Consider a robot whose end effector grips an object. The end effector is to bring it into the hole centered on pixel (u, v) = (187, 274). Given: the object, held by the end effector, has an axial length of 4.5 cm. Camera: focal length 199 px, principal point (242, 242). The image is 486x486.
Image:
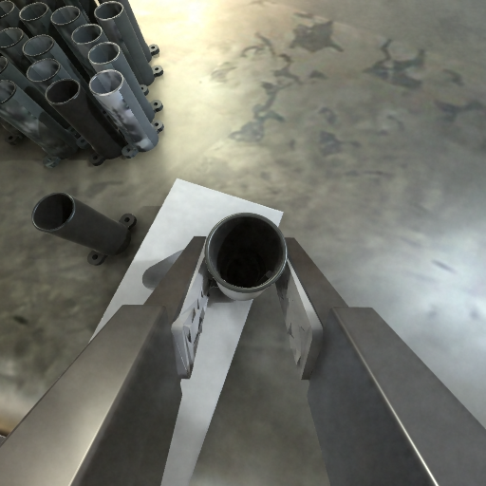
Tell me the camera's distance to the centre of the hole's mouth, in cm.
10.3 cm

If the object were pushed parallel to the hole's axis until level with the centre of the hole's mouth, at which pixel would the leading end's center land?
(242, 275)

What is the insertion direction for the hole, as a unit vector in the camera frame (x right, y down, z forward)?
[0.04, 0.29, 0.96]

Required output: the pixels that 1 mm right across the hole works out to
2.0

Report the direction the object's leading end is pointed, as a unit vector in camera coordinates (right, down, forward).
[-0.03, 0.29, 0.96]

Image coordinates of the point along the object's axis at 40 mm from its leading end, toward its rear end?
(245, 254)

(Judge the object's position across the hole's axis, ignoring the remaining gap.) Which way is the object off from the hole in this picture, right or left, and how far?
Right, 27 mm

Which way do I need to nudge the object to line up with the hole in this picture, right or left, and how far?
Left, 27 mm

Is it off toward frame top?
No

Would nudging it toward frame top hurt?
No

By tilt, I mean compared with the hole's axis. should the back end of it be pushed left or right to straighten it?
left

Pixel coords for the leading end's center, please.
(242, 274)
